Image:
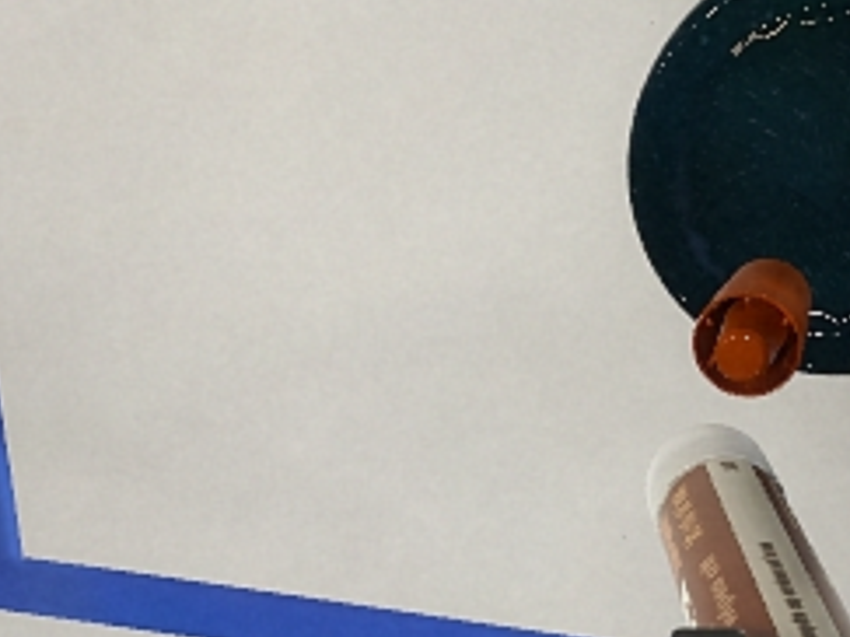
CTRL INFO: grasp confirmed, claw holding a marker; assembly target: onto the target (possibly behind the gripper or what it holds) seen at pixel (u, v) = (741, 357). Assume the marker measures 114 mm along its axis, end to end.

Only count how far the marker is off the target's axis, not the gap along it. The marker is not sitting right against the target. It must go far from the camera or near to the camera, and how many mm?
Near to the camera, by 4 mm.

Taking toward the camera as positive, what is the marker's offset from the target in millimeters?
-4 mm

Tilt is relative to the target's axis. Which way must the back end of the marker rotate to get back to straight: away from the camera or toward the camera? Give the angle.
Away from the camera, 14°

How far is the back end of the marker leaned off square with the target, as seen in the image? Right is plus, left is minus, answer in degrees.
13°

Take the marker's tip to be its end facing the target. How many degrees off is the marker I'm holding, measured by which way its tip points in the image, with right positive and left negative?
-13°

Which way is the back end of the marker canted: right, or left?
It's canted right.

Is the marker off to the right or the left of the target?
It's off to the right.

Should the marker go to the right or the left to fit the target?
It should go to the left.
